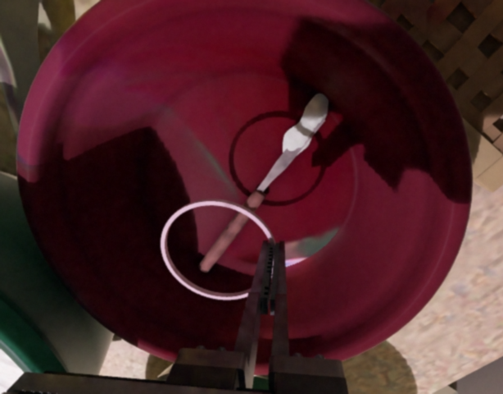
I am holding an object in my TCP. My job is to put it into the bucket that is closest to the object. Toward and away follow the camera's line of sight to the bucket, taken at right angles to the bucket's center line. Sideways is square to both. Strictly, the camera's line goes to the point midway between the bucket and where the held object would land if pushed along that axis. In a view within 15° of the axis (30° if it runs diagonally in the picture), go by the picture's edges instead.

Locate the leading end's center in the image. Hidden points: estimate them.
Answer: (219, 251)
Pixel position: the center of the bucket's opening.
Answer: (230, 235)
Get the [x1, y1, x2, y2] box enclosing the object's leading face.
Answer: [163, 198, 277, 295]
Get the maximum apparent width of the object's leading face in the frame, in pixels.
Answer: 116
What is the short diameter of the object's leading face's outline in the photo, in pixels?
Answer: 94
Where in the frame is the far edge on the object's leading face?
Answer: (204, 291)
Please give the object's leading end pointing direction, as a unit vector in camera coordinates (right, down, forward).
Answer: [0.10, -0.40, 0.91]
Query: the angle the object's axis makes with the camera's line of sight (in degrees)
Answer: 39
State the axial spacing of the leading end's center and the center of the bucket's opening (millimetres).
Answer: 3.6
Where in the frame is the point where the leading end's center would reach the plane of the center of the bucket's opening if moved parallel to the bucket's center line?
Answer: (220, 248)
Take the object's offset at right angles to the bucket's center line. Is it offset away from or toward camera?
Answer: Away
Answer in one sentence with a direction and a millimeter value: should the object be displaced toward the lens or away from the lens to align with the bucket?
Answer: It should be displaced 14.2 mm toward the lens.
